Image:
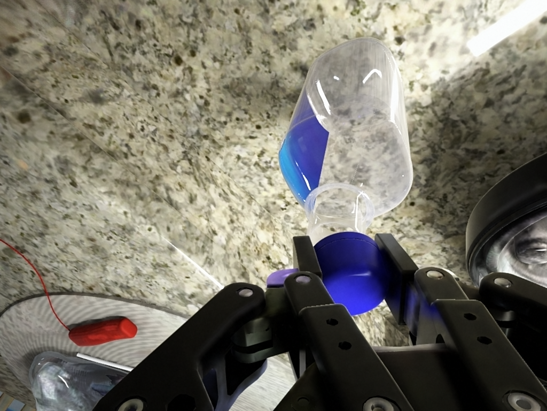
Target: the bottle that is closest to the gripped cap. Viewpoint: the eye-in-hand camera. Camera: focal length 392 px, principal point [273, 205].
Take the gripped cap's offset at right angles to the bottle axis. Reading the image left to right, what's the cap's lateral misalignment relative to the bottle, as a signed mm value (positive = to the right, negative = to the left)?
+4.3 mm
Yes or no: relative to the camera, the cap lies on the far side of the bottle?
Yes
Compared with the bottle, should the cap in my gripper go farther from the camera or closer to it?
It should go closer to the camera.
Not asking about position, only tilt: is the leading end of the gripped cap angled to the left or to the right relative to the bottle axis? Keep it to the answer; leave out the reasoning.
Left
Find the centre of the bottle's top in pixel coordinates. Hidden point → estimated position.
[334, 242]
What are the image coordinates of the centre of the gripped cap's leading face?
[343, 258]
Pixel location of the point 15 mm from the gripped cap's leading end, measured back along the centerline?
[350, 286]
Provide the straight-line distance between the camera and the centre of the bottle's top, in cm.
17.0 cm
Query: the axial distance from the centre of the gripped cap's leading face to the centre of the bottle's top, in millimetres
6.2 mm
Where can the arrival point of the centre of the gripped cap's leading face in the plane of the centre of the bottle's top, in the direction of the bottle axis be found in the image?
[344, 247]
